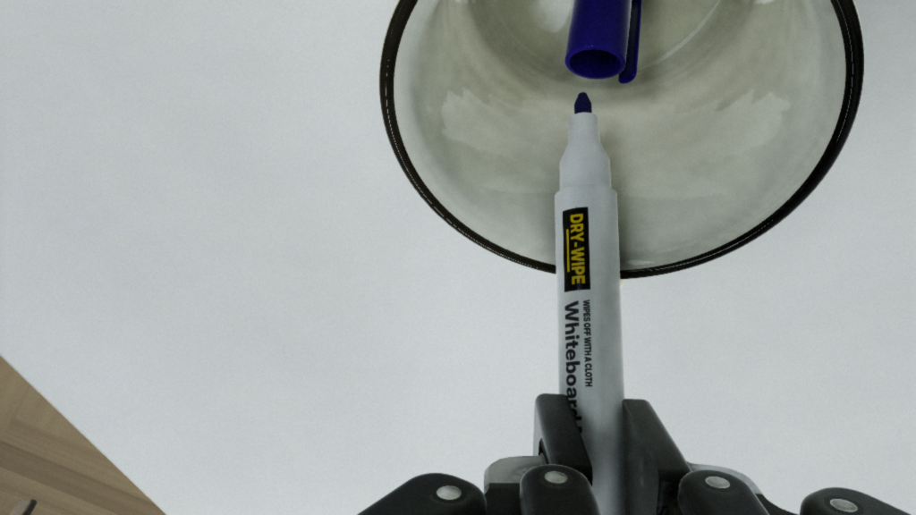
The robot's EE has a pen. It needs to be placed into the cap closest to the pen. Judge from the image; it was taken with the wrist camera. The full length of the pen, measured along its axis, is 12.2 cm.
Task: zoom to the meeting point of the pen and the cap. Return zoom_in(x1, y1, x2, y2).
zoom_in(480, 10, 650, 180)
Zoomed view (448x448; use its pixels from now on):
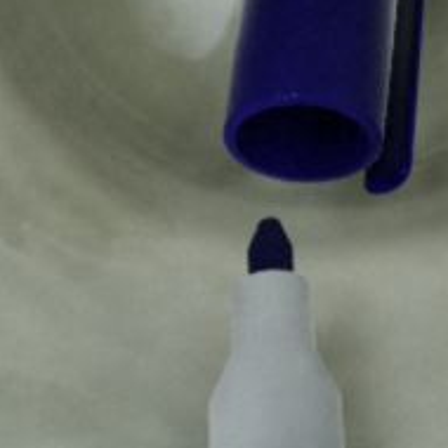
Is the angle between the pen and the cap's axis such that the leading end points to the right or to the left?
left
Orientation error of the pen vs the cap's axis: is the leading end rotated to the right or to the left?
left
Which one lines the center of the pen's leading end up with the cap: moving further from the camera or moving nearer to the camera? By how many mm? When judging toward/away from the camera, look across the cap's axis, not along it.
0.4 mm nearer
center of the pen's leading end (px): [269, 218]
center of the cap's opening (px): [301, 142]
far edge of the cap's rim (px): [297, 177]
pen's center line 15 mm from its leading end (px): [273, 358]
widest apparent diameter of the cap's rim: 135 px
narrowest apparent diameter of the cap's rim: 72 px
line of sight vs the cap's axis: 58°
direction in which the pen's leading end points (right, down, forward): [0.02, -0.96, 0.28]
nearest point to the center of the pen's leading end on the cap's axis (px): [292, 218]
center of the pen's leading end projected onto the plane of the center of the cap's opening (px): [278, 142]
